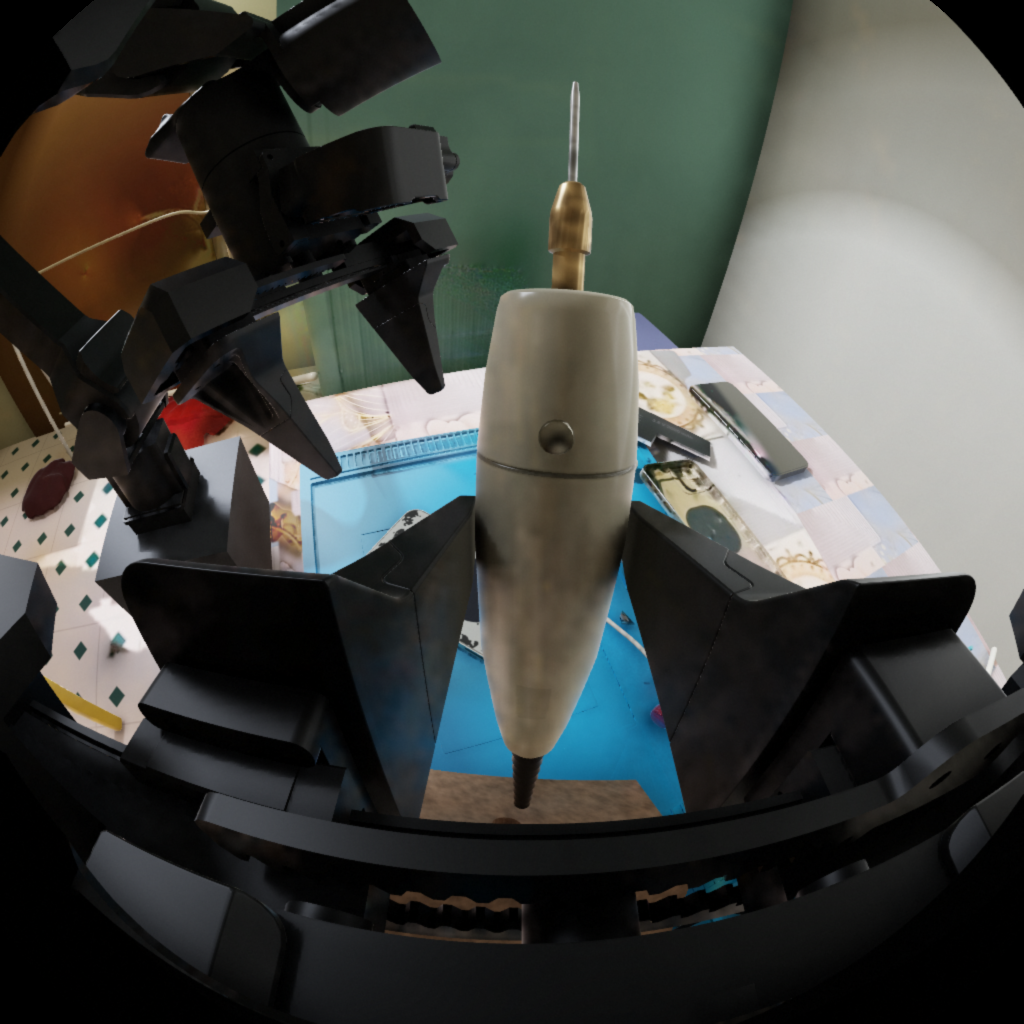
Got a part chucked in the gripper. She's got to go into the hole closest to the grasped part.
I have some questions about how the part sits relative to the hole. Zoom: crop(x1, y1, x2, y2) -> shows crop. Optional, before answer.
crop(440, 690, 620, 870)
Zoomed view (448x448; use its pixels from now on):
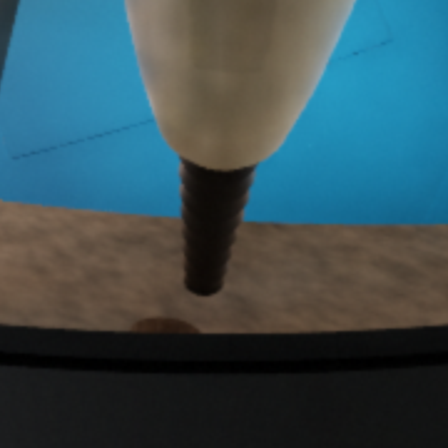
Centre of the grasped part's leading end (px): (204, 279)
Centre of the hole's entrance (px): (166, 336)
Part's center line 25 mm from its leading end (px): (215, 189)
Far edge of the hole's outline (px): (169, 317)
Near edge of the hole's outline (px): (162, 356)
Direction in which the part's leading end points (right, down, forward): [-0.05, 0.93, 0.37]
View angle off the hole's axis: 56°
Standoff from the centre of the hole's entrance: 7.1 mm
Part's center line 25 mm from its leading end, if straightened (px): (225, 140)
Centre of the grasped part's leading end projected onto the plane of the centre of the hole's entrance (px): (198, 315)

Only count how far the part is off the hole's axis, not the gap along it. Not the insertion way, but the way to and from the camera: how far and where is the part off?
7.5 mm too far from the camera

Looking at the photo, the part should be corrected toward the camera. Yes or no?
Yes

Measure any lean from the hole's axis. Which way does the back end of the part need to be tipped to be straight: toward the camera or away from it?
The back end needs to be tipped away from the camera.

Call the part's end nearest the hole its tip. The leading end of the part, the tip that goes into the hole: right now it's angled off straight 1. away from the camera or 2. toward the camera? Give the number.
1

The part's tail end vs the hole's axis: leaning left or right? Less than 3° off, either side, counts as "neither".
neither
